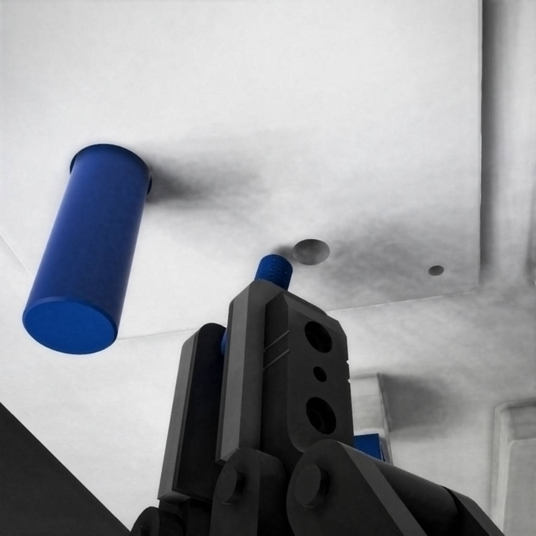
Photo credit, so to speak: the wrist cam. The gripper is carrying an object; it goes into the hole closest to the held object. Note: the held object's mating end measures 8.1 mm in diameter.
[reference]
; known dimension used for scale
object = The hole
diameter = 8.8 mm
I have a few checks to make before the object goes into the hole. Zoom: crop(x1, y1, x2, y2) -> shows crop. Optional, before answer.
crop(190, 170, 360, 340)
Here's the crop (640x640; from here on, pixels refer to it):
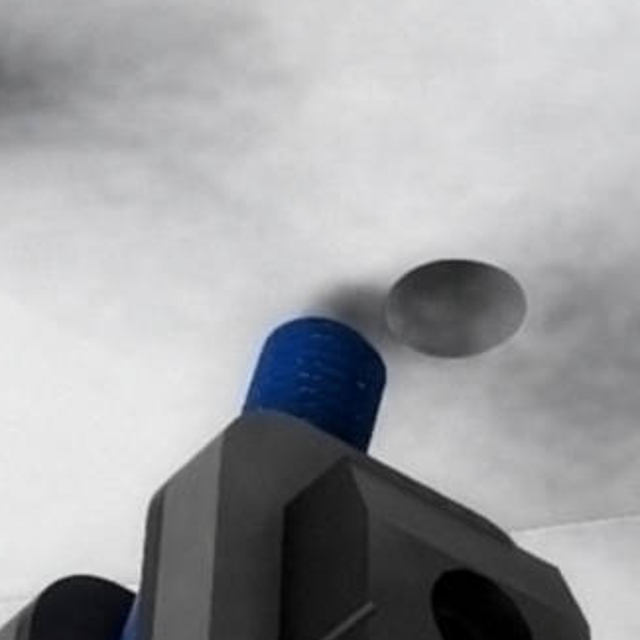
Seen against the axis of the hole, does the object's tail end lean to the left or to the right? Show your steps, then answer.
Leading end at (324, 364)
10 mm back along its center line: (293, 469)
If it were straight, that would be at (324, 487)
The difference has a component of 29.8 px to the left
At about 16.76 px/mm, that's 29.8 / 16.76 = 1.8 mm
Its tail end leans asin(1.8 / 10) = 10° that way, so its leading end points to the right
Answer: Left
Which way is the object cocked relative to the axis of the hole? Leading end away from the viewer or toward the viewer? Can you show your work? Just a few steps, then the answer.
If it were straight, the object would be seen about 47° from end-on
It's seen about 40° from end-on
Its tail end leans 47 - 40 = 7° toward the viewer, so its leading end points away from the viewer
Answer: Away
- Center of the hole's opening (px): (455, 310)
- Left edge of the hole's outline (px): (385, 312)
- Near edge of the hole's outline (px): (455, 260)
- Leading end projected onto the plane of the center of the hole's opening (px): (324, 310)
